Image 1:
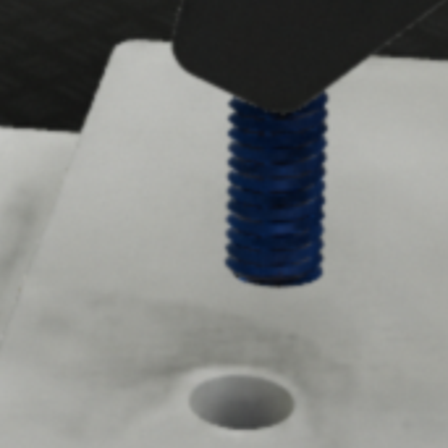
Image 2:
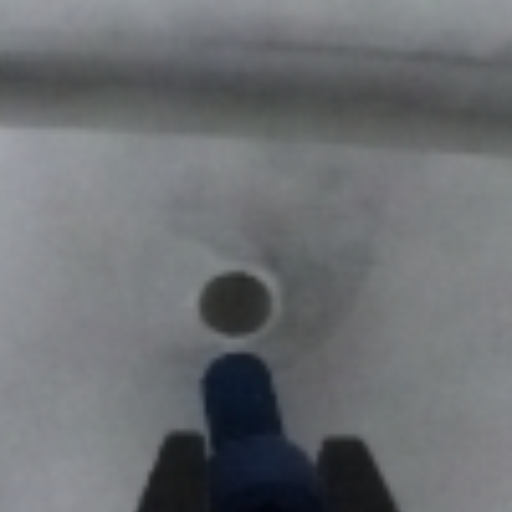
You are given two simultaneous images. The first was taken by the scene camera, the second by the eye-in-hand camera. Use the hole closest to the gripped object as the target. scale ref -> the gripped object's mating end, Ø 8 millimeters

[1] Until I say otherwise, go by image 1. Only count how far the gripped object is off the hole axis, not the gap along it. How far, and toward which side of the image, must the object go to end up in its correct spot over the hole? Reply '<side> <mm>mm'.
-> left 2mm
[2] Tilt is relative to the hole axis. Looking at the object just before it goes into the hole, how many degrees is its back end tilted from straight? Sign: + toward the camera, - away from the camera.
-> -7.0°
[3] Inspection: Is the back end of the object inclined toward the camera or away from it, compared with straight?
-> The back end is inclined 7.0° away from the camera.
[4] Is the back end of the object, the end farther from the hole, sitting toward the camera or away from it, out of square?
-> Away from it
